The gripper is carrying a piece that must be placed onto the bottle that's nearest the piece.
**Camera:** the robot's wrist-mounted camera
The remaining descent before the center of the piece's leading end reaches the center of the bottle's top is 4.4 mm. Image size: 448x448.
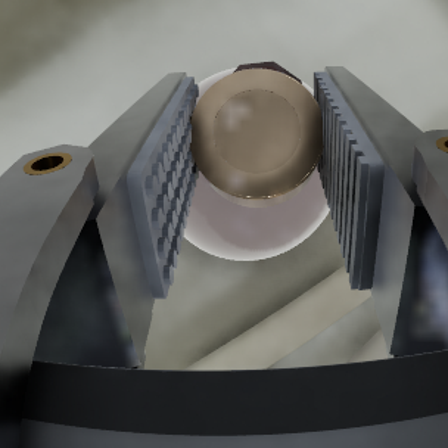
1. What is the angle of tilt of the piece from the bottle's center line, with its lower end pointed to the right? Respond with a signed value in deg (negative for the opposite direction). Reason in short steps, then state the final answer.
Lower end at [258, 147]
10 mm back along its center line: [257, 136]
If it were straight, that would be at [261, 136]
The difference has a component of 4.0 px to the left
At about 4.56 px/mm, that's 4.0 / 4.56 = 0.9 mm
Its top leans asin(0.9 / 10) = 5° that way, so its lower end points to the right
So: 5

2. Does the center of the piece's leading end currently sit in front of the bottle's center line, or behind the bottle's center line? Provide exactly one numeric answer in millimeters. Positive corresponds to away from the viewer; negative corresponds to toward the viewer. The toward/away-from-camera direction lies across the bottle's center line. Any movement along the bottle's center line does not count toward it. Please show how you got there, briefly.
Lower end at [258, 147], bottle at [262, 101]
Gap along the axis ≈ 4.4 mm
Pushed straight on, it lands at [257, 152]
Its miss has a component of 51.0 px toward the viewer
Scale that way ≈ 3.74 px/mm
Offset = 51.0 / 3.74 = 13.6 mm
So: -13.6
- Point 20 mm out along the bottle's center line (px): [270, 68]
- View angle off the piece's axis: 15 degrees
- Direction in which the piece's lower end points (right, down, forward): [-0.04, 0.23, 0.97]
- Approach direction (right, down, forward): [-0.13, 0.24, 0.96]
